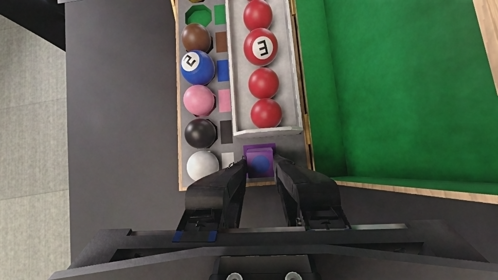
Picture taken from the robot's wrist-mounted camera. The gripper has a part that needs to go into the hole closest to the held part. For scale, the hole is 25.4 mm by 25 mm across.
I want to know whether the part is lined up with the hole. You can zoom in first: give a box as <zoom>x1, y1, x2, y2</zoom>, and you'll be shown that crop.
<zoom>220, 100, 320, 200</zoom>
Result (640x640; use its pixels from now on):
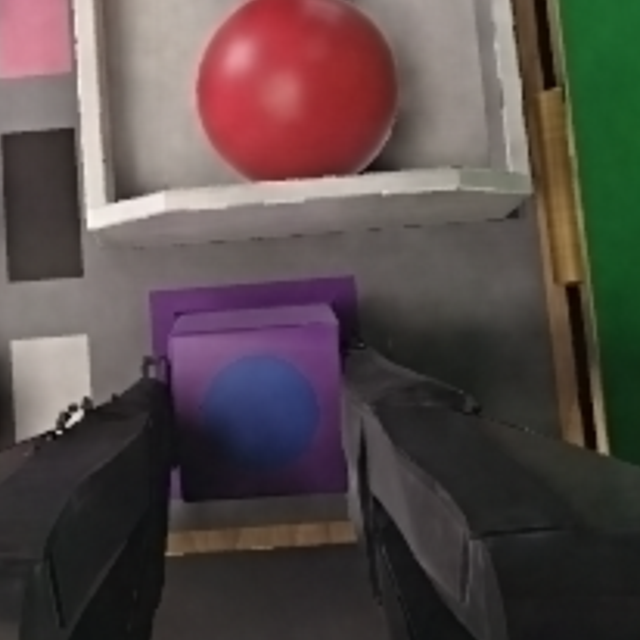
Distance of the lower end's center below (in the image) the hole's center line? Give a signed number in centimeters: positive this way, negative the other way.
-0.02
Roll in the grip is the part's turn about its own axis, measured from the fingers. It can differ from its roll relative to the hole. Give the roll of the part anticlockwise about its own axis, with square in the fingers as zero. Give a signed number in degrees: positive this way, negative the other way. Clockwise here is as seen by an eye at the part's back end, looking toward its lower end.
+1
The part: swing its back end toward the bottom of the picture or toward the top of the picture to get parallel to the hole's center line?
up
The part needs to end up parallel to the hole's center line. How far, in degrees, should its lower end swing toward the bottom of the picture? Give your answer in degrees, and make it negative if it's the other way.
+12
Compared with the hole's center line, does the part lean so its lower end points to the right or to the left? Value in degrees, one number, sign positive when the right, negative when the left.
0
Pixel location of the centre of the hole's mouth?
(259, 387)
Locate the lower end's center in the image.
(259, 384)
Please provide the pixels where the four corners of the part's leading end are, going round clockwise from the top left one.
(178, 314), (330, 303), (341, 454), (190, 464)
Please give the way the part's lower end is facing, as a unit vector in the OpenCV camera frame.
[0.06, -0.07, 1.00]
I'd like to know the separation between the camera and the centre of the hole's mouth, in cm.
19.0 cm
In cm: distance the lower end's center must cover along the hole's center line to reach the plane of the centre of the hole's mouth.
Can't tell exactly when looking along the axis: about 0.00 to 1.50 cm. A look from the side would settle it.
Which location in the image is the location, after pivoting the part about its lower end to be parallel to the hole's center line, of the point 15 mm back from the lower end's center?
(259, 380)
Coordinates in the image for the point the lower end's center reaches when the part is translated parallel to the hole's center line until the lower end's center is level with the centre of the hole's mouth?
(259, 386)
